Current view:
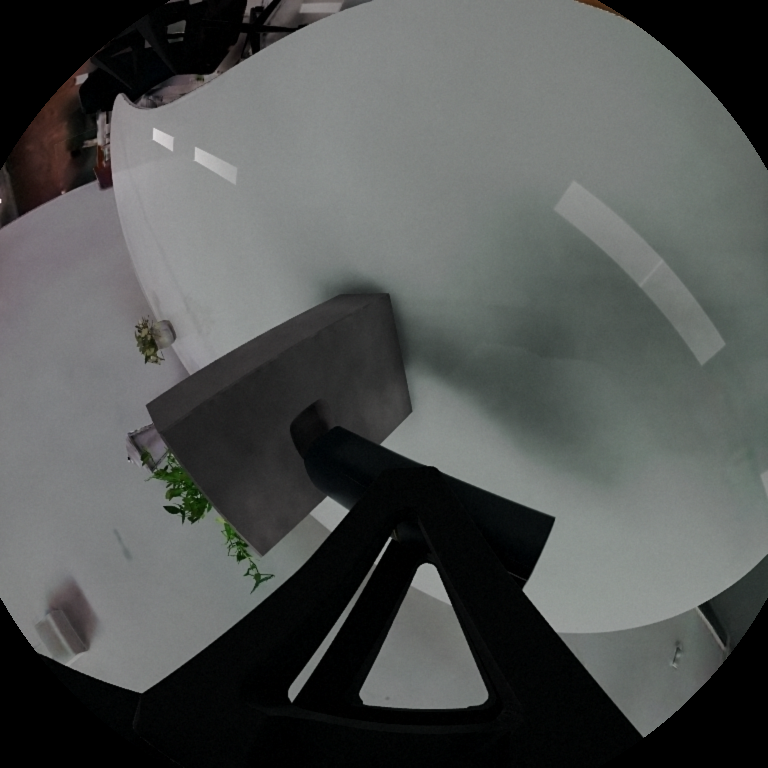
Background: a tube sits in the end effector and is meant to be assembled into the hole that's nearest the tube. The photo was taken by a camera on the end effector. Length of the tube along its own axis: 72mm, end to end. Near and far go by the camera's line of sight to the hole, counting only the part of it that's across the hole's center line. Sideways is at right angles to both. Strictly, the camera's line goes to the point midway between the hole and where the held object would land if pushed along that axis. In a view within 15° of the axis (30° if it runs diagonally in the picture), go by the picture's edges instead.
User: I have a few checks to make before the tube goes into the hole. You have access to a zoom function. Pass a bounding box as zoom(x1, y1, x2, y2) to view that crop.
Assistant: zoom(170, 310, 530, 670)
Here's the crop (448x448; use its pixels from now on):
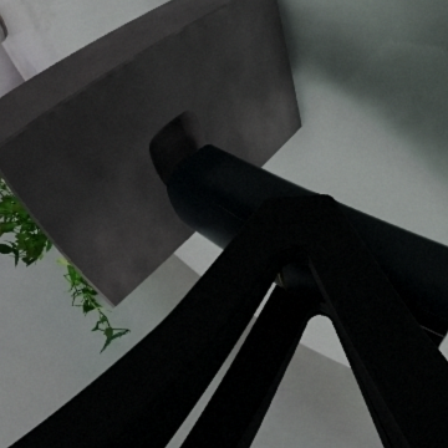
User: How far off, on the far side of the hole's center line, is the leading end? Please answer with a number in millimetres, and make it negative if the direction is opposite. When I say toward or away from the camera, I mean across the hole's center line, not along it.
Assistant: -1
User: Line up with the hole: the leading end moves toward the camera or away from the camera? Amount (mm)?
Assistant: 1 mm away
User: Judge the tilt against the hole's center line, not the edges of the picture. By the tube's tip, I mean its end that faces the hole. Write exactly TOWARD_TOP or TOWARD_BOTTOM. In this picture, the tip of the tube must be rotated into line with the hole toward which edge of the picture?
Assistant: TOWARD_BOTTOM
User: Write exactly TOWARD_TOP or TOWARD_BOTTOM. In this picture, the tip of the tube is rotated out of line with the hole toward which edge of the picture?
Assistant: TOWARD_TOP
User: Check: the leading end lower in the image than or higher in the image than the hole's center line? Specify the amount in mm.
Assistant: 7 mm lower
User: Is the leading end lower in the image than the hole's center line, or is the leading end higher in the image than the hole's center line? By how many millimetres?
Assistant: 7 mm lower
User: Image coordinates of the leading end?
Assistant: [197, 186]
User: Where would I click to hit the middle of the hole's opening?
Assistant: [180, 152]
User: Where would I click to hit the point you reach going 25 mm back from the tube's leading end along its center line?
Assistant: [266, 226]
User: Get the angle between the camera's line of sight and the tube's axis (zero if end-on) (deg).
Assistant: 49
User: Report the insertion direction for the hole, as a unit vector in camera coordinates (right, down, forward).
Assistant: [-0.77, -0.18, 0.61]
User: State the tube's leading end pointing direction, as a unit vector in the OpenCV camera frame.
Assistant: [-0.76, -0.23, 0.61]
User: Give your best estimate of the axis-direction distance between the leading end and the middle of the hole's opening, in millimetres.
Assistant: 13
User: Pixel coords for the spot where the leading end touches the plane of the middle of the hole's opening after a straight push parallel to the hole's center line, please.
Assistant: [169, 171]
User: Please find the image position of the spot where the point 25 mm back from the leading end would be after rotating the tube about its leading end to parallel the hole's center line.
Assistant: [267, 222]
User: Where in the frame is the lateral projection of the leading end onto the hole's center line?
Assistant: [209, 165]
